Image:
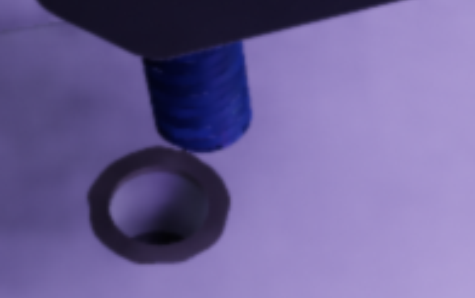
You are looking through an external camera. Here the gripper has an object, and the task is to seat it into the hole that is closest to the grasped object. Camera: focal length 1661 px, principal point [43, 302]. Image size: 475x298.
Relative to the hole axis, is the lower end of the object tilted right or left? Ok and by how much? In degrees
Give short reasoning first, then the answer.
Lower end at [203, 119]
10 mm back along its center line: [189, 37]
If it were straight, that would be at [207, 37]
The difference has a component of 17.5 px left
At about 12.71 px/mm, that's 17.5 / 12.71 = 1.4 mm
Its rear end leans asin(1.4 / 10) = 8° that way, so its lower end points right
Final answer: right, 8 deg
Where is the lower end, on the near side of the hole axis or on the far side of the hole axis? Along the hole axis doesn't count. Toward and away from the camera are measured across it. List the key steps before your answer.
Lower end at [203, 119], hole at [159, 205]
Gap along the axis ≈ 10.1 mm
Pushed straight in, it lands at [201, 193]
Its miss has a component of 12.5 px to the far side
Scale that way ≈ 8.95 px/mm
Offset = 12.5 / 8.95 = 1.4 mm
Final answer: far side
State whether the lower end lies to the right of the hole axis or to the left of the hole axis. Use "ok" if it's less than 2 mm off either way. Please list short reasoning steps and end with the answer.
Lower end at [203, 119], hole at [159, 205]
Gap along the axis ≈ 10.1 mm
Pushed straight in, it lands at [201, 193]
Its miss has a component of 41.7 px right
Scale that way ≈ 11.29 px/mm
Offset = 41.7 / 11.29 = 3.7 mm
Final answer: right
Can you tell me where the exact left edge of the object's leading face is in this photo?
[155, 123]
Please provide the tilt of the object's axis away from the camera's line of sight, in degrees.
41 deg
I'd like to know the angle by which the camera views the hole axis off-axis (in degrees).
37 deg
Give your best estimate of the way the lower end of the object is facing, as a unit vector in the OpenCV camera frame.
[0.19, 0.56, 0.81]
